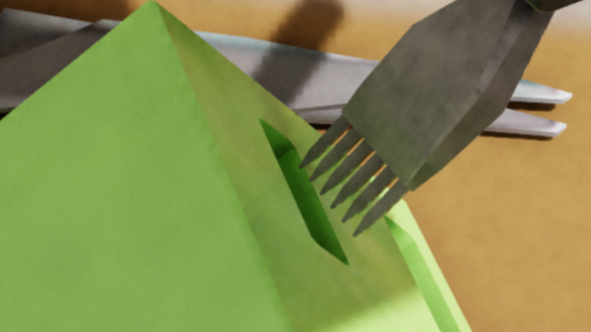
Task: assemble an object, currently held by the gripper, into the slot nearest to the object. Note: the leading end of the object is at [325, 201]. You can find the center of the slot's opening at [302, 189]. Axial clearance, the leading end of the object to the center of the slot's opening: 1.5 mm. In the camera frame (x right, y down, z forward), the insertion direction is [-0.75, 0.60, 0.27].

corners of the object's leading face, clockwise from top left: [296, 164], [300, 168], [357, 240], [352, 236]
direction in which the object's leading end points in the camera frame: [-0.69, 0.72, 0.12]
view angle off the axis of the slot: 75.4°
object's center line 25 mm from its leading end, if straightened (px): [503, 68]
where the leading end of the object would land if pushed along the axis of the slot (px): [315, 209]

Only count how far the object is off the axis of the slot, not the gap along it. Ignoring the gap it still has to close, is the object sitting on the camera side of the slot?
Yes

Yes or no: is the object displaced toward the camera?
Yes

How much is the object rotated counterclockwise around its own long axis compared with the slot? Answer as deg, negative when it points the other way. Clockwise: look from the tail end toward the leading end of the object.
-6.2

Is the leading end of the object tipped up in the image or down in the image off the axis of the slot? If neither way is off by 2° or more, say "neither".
down

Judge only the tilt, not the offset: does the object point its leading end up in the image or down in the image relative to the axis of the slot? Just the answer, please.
down

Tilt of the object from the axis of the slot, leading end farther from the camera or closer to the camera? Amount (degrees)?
closer, 7.7°

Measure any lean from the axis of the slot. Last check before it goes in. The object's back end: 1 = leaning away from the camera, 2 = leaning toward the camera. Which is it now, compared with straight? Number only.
1
